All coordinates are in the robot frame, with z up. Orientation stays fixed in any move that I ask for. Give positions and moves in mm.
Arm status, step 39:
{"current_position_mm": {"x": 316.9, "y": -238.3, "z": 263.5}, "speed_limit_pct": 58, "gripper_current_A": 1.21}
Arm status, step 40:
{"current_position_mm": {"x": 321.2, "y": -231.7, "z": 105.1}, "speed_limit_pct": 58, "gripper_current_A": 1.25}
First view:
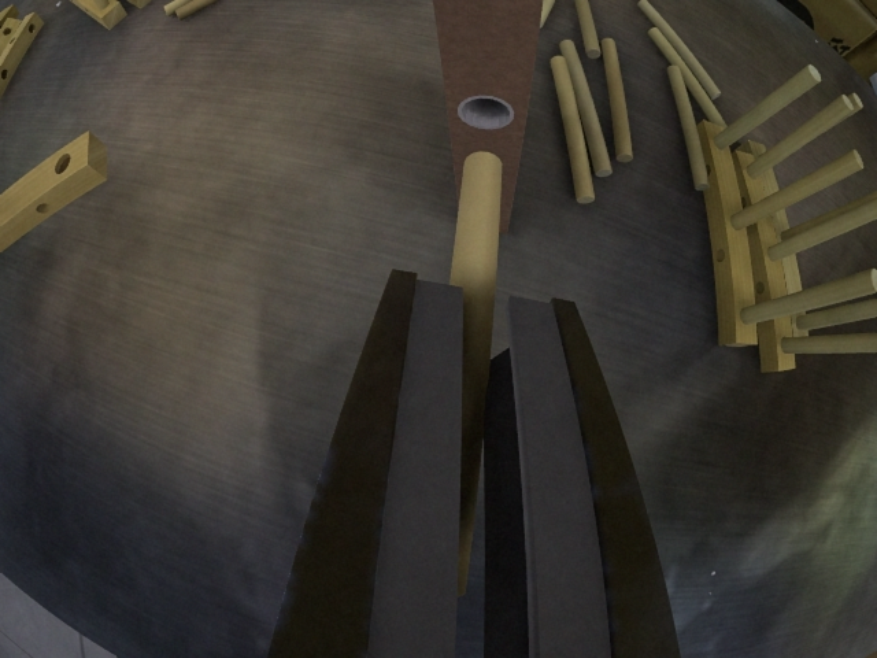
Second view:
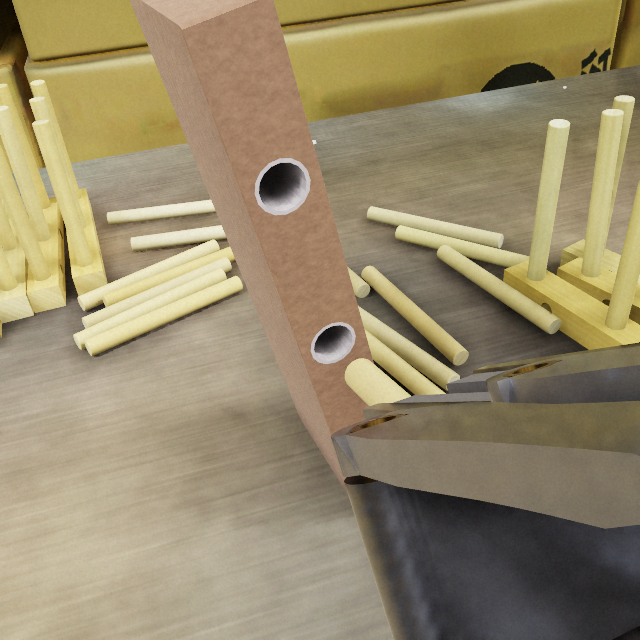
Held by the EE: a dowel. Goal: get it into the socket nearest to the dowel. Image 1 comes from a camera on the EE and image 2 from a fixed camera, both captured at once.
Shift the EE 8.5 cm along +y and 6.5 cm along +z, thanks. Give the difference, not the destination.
{"x": 0.0, "y": 85.0, "z": 65.0}
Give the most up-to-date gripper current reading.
1.25 A
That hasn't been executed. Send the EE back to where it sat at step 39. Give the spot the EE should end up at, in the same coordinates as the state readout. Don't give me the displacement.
{"x": 316.9, "y": -238.3, "z": 263.5}
